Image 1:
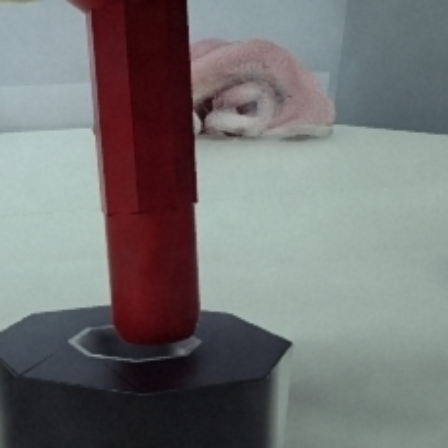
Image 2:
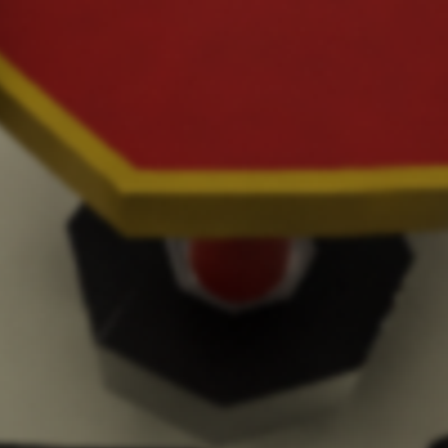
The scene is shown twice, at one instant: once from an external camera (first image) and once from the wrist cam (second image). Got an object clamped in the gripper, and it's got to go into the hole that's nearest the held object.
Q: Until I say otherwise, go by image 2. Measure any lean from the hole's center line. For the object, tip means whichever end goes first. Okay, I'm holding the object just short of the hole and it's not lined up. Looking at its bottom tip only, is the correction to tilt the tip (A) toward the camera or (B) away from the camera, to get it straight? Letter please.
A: B
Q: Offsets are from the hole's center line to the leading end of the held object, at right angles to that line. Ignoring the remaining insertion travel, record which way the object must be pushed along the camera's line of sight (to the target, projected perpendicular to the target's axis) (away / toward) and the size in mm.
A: Away, 4.6 mm
